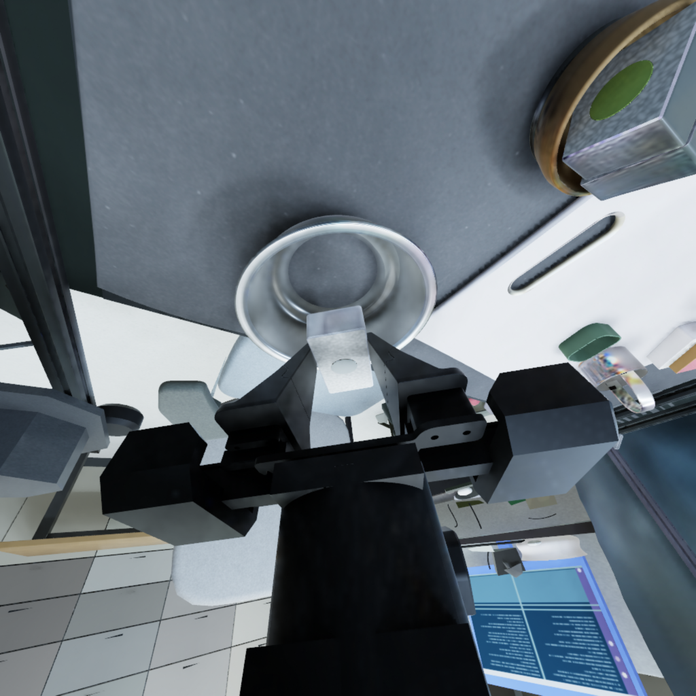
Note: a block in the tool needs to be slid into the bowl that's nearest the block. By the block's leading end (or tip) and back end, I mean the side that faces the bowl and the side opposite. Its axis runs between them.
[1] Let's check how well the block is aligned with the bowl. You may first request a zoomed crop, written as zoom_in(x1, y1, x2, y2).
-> zoom_in(160, 110, 480, 430)
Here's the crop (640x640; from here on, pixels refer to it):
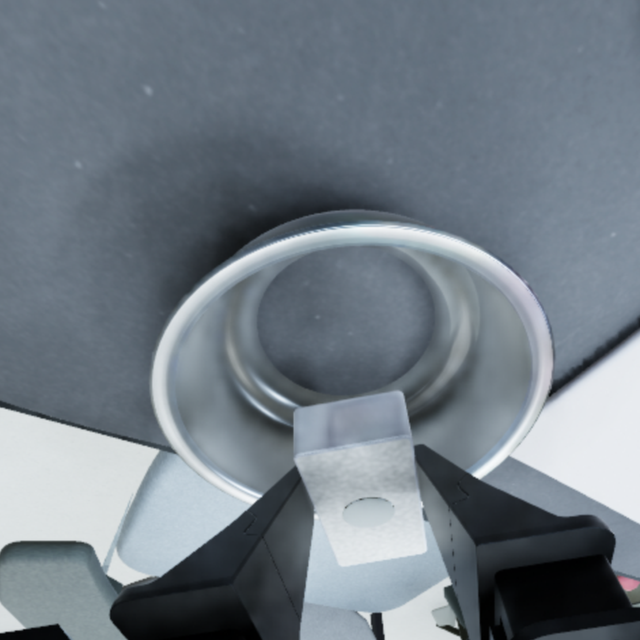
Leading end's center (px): (364, 466)
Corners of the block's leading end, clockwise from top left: (291, 407), (403, 387), (419, 510), (336, 524)
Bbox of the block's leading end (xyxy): [291, 387, 419, 524]
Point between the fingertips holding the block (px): (365, 461)
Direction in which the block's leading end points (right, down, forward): [-0.10, -0.78, 0.62]
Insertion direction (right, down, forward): [-0.11, -0.78, 0.61]
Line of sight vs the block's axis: 51°
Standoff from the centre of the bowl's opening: 1.7 mm
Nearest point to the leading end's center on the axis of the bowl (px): (357, 416)
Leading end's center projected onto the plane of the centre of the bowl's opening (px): (364, 462)
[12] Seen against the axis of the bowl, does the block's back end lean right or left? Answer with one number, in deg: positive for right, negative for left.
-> 0
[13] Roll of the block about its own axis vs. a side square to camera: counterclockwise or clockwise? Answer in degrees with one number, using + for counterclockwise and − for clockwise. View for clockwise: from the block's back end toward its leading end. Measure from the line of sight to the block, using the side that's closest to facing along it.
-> 5
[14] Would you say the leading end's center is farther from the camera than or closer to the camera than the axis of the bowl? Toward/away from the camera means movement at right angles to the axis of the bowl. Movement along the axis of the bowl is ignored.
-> Farther
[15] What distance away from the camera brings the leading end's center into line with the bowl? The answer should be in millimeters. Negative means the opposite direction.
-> -26.6
